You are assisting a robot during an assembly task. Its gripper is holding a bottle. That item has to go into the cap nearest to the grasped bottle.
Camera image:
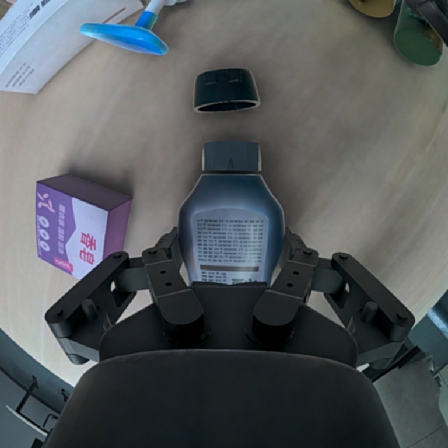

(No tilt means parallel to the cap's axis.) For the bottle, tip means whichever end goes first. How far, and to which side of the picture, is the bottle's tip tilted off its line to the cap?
6° to the right

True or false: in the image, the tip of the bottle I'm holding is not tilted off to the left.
True

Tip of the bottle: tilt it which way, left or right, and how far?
6° to the left

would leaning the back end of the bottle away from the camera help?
yes
